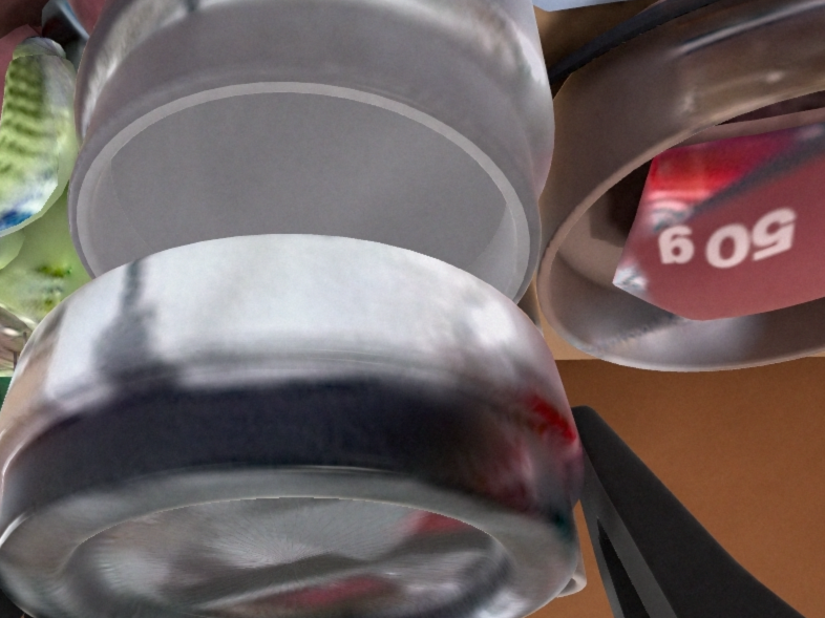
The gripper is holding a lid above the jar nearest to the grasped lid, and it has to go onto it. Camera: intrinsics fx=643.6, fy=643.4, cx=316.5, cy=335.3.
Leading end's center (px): [290, 424]
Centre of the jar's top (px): [301, 272]
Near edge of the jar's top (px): [320, 69]
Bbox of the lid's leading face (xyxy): [18, 229, 555, 528]
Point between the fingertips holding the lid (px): [299, 478]
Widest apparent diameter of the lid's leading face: 537 px
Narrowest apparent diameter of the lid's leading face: 299 px
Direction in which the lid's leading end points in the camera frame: [-0.03, -0.77, 0.64]
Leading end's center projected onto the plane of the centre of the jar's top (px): [302, 299]
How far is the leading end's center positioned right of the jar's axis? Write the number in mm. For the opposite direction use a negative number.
0.7
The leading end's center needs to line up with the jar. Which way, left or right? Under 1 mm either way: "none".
none
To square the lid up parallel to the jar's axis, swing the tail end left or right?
Left
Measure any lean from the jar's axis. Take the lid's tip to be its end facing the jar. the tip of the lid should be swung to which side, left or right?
right
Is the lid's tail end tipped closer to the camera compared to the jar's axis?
Yes
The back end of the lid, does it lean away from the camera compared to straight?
No
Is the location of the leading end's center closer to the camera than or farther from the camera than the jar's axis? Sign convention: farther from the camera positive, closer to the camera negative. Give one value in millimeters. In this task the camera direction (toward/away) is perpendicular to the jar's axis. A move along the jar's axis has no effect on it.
8.0
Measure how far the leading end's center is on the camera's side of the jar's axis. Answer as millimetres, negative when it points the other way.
-8.0
